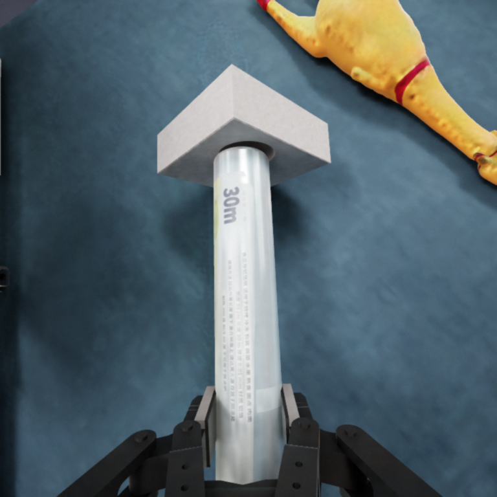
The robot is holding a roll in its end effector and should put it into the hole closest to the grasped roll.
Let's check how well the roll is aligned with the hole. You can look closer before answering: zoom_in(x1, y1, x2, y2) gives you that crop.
zoom_in(90, 100, 390, 400)
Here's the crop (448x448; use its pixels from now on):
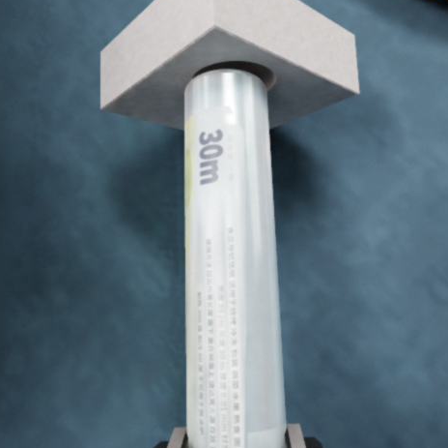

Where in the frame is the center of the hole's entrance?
x=233, y=82

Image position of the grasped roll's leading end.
x=225, y=89

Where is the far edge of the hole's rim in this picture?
x=233, y=100

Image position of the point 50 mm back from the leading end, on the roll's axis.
x=229, y=193

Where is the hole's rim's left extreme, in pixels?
x=190, y=84

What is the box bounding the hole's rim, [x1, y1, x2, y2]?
[190, 61, 276, 100]

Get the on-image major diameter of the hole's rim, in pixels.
85 px

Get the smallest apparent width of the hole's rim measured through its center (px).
39 px

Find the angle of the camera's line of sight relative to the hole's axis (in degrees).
64 degrees

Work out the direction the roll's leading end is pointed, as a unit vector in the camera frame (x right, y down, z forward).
[-0.04, -0.97, 0.23]

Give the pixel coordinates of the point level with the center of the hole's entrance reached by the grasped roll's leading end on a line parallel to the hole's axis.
x=225, y=86

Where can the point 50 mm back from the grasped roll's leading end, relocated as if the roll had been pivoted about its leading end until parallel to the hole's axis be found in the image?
x=230, y=195

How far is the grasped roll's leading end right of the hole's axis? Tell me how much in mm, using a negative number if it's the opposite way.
-3.6

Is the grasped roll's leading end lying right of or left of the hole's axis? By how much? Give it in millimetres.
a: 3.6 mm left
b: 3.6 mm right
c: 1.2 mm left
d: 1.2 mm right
a

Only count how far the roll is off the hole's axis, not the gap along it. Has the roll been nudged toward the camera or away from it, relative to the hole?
Away from it

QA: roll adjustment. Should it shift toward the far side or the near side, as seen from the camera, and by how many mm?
Near side, 3.4 mm

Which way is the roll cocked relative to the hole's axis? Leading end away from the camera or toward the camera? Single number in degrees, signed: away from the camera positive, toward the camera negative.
5

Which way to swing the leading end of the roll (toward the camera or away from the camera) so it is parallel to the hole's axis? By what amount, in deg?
toward, 5 degrees
